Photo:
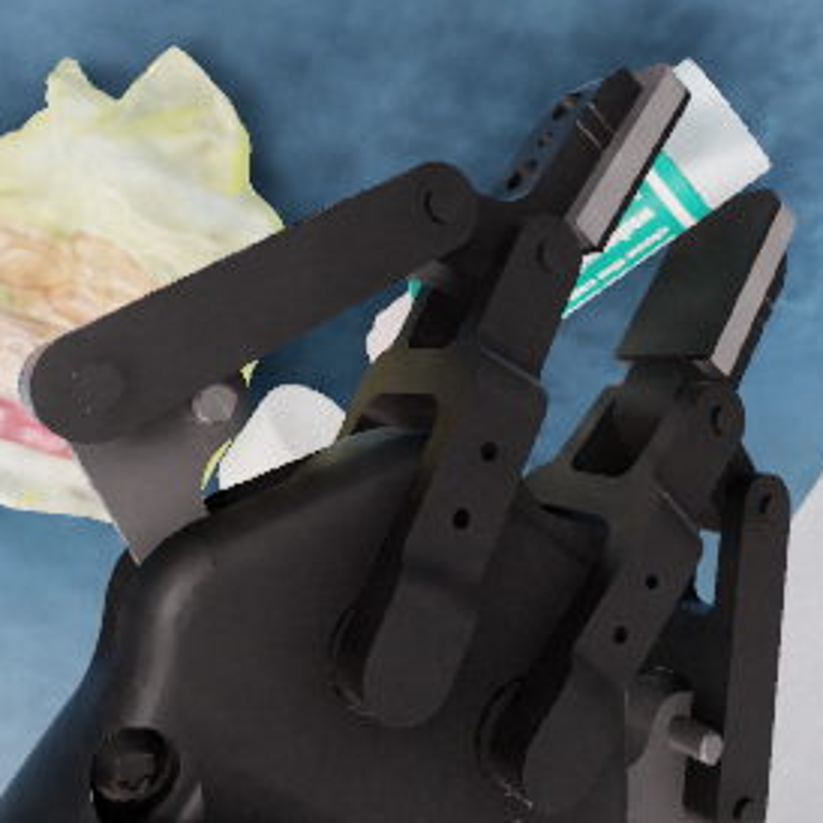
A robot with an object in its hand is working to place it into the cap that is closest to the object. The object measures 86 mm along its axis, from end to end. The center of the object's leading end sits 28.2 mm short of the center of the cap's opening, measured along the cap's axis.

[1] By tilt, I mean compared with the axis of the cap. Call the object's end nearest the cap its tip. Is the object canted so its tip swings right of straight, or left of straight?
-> Left
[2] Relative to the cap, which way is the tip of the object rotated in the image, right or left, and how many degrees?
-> Left, 12.4 degrees
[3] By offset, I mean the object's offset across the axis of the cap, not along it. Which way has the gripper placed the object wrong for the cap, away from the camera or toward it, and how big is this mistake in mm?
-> Toward the camera, 3 mm.
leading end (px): (395, 366)
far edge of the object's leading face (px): (406, 351)
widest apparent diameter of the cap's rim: 95 px
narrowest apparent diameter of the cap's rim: 56 px
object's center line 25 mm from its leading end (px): (481, 301)
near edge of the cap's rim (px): (294, 448)
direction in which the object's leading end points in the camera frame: [-0.75, 0.57, 0.33]
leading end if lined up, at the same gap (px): (378, 343)
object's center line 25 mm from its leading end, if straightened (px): (462, 284)
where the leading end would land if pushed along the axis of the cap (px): (329, 448)
